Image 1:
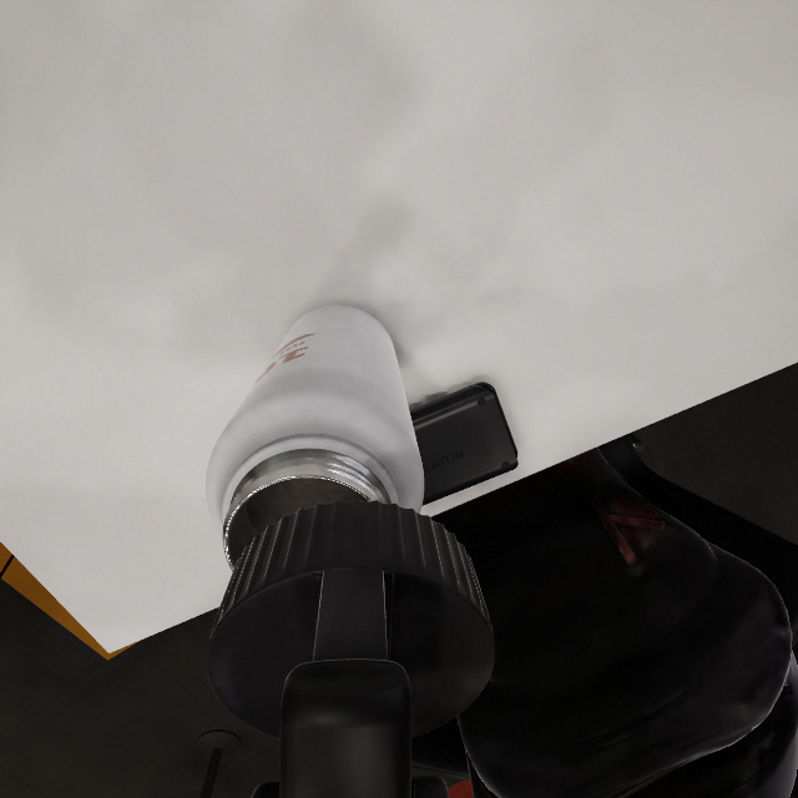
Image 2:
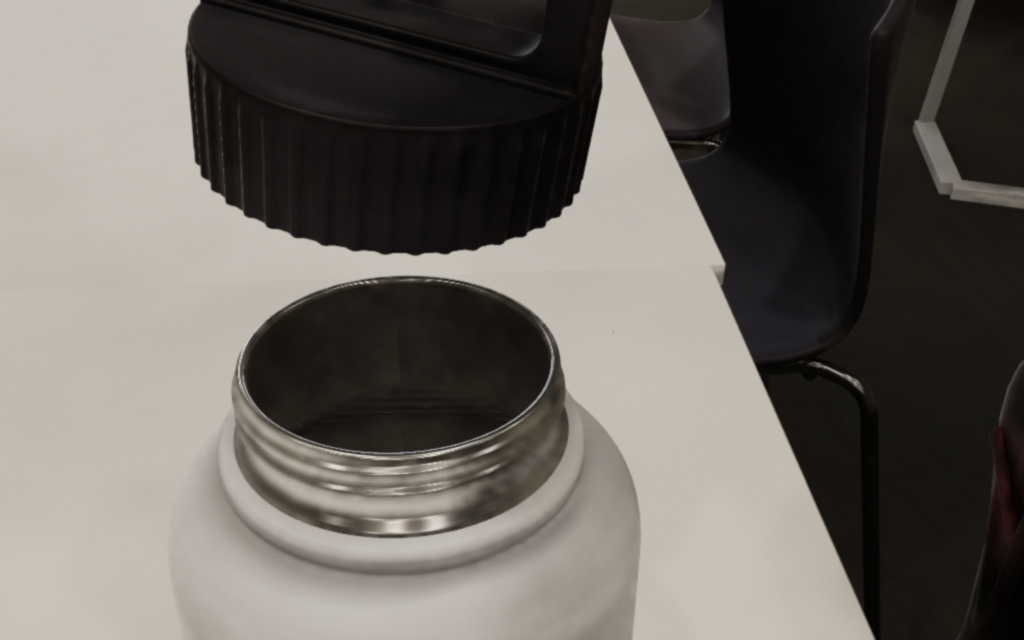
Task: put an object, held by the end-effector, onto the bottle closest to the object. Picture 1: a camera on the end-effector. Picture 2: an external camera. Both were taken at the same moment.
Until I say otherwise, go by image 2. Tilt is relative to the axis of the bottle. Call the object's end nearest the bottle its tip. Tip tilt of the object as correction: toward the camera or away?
As correction, the tip should be tilted 3° toward the camera.
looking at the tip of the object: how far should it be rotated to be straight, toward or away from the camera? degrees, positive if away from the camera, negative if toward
-3°
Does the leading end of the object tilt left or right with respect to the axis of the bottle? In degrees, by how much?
left, 6°
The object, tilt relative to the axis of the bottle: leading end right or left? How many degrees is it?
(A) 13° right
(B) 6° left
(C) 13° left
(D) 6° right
B
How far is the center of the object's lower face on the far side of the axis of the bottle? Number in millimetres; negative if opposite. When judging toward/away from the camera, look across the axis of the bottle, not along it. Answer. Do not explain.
18.6
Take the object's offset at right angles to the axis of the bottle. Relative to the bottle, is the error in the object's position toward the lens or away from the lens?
Away from the lens
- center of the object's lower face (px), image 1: [355, 593]
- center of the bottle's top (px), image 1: [308, 547]
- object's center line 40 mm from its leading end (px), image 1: [352, 755]
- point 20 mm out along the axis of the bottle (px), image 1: [301, 589]
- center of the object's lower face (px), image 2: [392, 152]
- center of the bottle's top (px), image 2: [399, 355]
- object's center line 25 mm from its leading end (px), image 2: [400, 17]
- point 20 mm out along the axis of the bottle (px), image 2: [394, 257]
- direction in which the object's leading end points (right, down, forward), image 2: [-0.11, 0.81, 0.57]
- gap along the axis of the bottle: 30.8 mm
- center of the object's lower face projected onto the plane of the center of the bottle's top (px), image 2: [399, 301]
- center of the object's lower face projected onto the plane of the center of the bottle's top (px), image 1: [356, 526]
